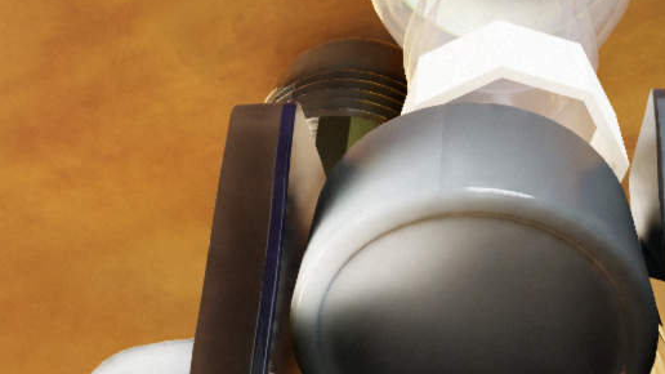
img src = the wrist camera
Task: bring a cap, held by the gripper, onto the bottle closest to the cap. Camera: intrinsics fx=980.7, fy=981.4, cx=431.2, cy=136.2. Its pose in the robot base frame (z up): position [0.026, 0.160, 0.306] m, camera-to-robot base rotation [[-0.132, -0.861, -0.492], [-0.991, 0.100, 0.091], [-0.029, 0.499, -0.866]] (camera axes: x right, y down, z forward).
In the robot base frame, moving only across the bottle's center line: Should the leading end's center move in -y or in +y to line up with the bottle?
-y
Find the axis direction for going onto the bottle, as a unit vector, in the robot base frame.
[0.00, 0.00, -1.00]
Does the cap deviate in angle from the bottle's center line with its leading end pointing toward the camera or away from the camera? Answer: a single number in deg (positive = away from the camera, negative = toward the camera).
-0.1
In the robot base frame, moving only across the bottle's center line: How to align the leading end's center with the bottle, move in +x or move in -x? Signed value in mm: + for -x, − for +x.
2
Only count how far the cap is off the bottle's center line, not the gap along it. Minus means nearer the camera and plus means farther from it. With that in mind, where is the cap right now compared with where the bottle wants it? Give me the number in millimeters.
-2 mm
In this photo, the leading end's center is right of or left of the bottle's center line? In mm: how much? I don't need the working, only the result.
5 mm left
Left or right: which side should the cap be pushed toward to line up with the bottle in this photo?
right
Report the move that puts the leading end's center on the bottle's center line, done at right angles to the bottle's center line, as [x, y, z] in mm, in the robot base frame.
[-2.4, -4.4, 0.0]
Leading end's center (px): x=471, y=238
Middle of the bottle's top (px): x=507, y=172
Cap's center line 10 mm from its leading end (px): x=472, y=297
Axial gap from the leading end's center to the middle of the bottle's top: 17 mm
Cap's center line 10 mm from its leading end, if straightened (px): x=472, y=297
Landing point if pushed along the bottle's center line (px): x=471, y=160
